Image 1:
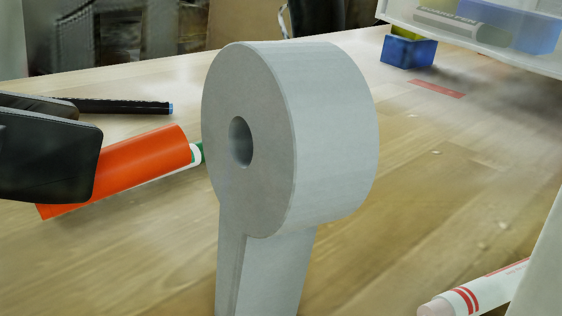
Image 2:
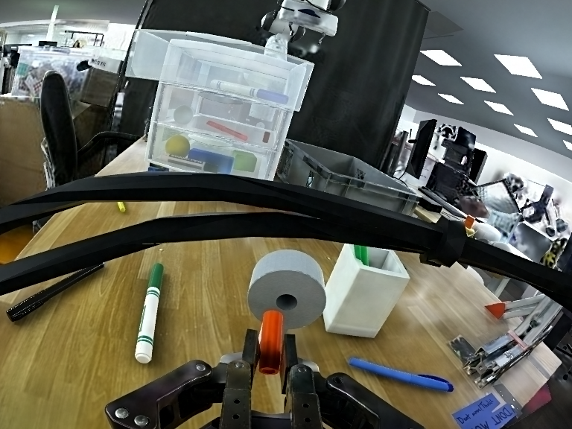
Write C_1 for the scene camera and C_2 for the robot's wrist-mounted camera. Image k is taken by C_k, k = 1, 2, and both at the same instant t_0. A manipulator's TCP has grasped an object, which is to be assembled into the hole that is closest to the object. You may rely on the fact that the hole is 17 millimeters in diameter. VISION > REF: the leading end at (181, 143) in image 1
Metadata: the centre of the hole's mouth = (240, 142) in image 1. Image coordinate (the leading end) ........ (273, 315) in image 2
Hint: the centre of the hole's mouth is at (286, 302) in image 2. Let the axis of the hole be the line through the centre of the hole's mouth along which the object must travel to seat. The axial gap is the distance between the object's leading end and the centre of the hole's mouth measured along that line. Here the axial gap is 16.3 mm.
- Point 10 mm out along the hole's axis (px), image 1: (212, 146)
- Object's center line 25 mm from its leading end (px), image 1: (106, 172)
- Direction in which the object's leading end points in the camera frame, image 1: [0.82, -0.36, 0.45]
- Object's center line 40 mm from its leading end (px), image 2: (269, 363)
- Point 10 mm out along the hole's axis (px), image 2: (286, 310)
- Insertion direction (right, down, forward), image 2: [0.03, -0.37, 0.93]
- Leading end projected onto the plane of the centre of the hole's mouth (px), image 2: (274, 302)
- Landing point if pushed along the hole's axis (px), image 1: (226, 137)
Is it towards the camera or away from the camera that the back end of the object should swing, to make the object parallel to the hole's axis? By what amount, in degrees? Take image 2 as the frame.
Towards, 13 deg
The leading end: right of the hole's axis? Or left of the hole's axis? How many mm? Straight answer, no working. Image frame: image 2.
Left, 10 mm
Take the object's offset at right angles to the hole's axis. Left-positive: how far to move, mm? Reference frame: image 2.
-10 mm
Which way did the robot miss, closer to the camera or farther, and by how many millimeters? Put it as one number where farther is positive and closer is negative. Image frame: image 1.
+9 mm
